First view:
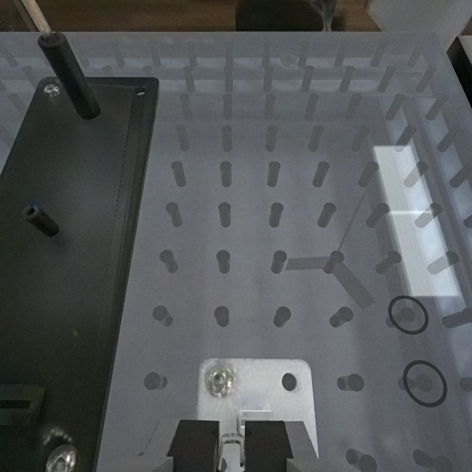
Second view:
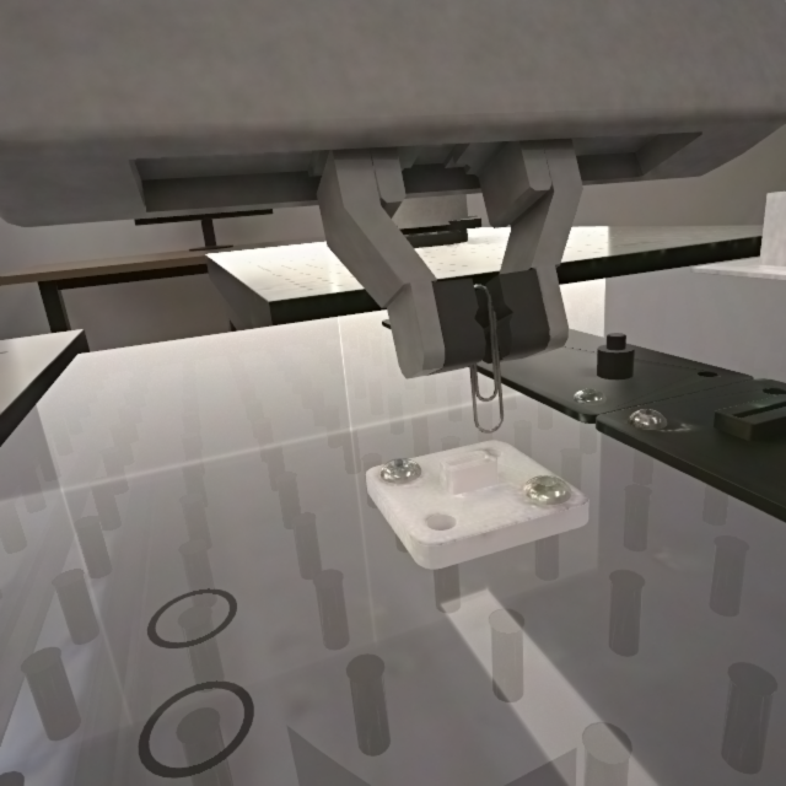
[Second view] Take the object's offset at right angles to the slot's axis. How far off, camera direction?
6 mm too far from the camera.

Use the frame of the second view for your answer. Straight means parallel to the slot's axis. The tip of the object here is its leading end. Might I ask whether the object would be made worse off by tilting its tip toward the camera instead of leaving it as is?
Yes

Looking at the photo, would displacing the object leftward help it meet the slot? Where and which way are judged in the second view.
Yes

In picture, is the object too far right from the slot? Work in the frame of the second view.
Yes

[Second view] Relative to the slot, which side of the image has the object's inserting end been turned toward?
Right
